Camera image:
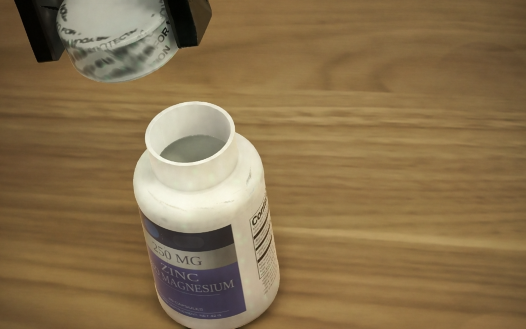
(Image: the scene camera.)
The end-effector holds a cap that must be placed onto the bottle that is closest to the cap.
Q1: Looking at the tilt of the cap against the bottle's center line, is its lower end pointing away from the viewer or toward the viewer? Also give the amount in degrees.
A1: 3° toward
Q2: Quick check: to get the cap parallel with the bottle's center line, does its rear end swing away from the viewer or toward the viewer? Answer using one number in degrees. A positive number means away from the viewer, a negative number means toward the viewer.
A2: -3
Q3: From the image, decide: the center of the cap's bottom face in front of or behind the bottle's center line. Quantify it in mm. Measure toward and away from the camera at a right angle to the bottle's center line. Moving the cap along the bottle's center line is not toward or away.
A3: 2.0 mm in front
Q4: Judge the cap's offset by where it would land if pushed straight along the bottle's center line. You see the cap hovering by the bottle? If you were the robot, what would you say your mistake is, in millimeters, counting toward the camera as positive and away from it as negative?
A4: +2.0 mm
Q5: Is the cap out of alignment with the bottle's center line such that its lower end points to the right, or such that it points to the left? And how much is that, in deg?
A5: 8° right
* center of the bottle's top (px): (189, 132)
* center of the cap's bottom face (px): (129, 43)
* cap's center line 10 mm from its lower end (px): (119, 21)
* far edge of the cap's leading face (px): (123, 7)
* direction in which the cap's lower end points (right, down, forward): [0.26, 0.69, 0.68]
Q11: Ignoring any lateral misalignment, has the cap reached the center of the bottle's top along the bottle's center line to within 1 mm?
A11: no
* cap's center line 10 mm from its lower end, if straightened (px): (124, 20)
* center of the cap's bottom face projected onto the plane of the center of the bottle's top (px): (151, 144)
